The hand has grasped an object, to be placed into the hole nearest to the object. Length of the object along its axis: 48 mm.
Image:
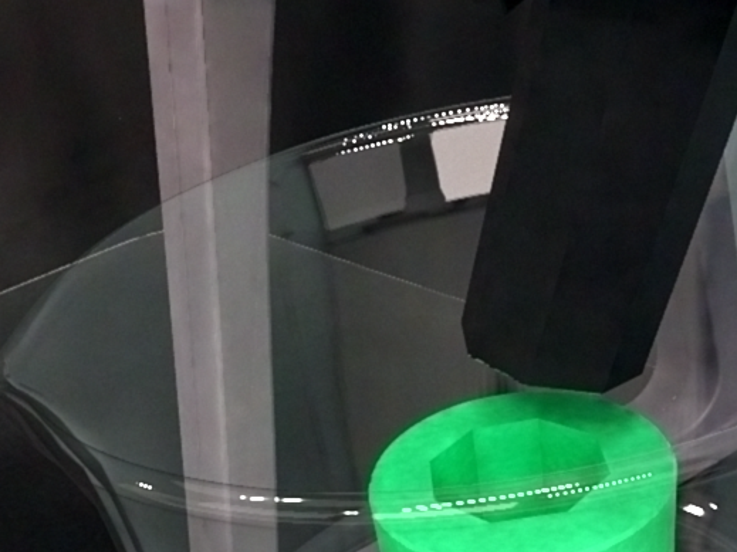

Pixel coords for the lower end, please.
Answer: [548, 350]
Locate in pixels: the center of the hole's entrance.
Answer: [516, 467]
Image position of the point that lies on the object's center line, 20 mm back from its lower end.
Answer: [600, 173]
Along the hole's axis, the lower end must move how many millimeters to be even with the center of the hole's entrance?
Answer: 12.8 mm
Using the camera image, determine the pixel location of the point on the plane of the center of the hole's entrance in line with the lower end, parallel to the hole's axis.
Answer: [554, 442]
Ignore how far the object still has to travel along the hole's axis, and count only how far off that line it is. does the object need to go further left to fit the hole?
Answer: yes
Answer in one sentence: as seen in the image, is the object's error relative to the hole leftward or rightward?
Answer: Its error is rightward.
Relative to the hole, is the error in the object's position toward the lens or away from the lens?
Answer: Away from the lens
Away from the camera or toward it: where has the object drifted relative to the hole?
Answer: Away from it
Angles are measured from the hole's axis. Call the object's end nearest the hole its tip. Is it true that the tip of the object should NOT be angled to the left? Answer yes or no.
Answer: yes
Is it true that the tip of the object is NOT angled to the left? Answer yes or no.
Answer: no
